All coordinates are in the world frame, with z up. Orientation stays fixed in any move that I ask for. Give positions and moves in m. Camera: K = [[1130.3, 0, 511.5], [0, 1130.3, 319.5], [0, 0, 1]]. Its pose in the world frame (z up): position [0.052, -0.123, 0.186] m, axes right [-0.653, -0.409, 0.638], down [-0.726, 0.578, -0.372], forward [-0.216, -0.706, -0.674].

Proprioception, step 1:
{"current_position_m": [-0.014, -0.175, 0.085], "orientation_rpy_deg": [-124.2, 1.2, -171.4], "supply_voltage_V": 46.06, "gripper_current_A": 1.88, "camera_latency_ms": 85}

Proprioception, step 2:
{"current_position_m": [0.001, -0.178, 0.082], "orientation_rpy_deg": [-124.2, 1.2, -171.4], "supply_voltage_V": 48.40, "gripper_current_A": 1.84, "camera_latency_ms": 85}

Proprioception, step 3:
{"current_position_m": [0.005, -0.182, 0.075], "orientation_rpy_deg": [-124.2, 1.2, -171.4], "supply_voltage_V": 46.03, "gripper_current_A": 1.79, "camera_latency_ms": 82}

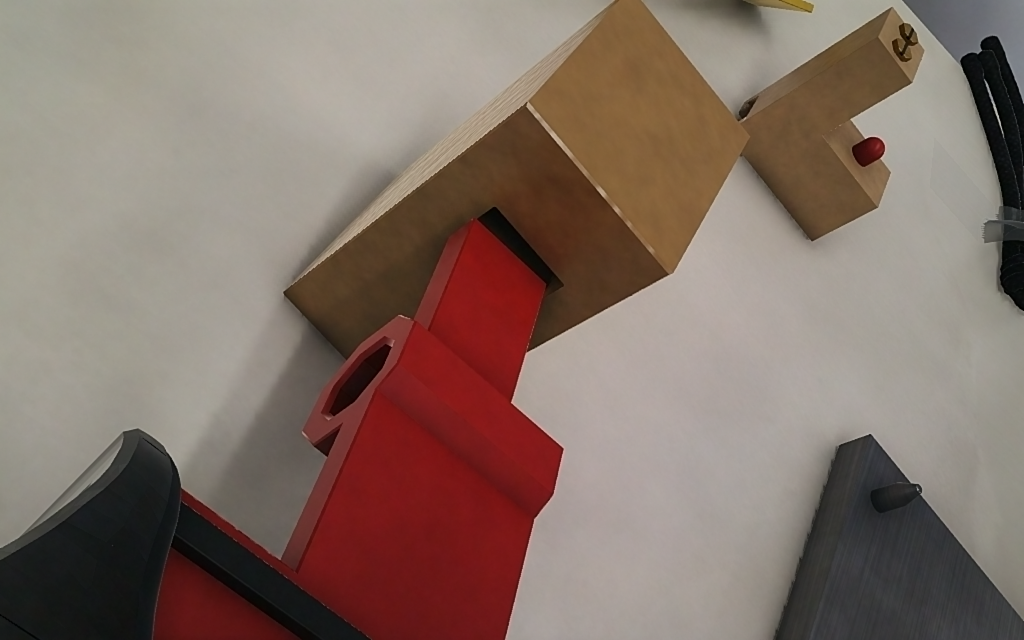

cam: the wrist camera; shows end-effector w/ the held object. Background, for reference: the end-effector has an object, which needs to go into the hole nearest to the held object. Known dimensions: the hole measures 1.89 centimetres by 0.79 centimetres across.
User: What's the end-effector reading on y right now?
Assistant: -0.182

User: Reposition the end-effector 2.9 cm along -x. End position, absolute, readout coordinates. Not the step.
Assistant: [-0.024, -0.182, 0.075]

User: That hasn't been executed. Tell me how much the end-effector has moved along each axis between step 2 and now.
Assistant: [0.004, -0.004, -0.007]

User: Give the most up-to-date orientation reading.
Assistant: [-124.2, 1.2, -171.4]

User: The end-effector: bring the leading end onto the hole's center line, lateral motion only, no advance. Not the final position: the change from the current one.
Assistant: [-0.002, 0.000, 0.001]
